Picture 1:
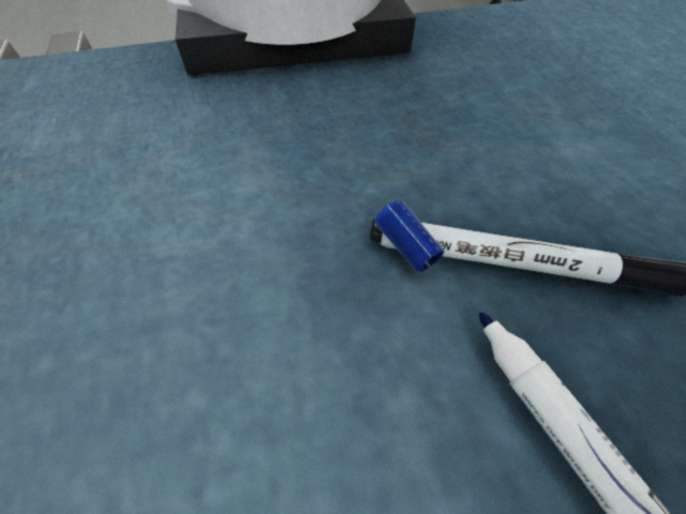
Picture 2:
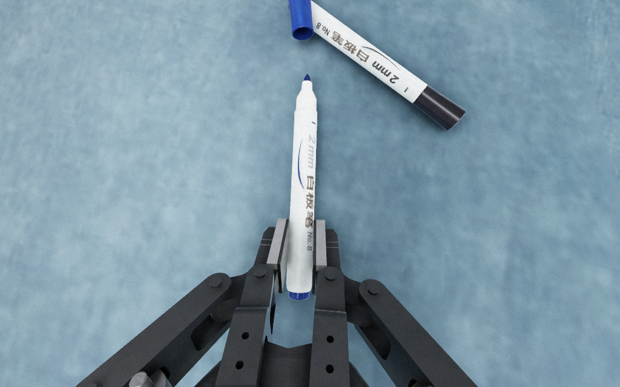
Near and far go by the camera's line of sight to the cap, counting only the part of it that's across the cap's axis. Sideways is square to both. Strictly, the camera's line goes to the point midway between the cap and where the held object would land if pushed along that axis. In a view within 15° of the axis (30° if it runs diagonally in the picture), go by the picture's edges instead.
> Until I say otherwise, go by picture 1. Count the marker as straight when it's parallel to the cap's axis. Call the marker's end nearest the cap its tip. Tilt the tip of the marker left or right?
Left
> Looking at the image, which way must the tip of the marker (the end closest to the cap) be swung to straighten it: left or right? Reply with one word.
left
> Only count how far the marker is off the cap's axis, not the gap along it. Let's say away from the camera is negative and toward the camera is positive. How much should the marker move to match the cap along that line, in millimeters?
-2.7 mm
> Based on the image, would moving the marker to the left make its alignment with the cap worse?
No
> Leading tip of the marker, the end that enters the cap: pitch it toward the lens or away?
Toward the lens
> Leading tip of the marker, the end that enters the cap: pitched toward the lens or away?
Away
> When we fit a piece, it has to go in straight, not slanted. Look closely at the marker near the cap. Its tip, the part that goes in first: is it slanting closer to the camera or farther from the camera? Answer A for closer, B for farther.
B
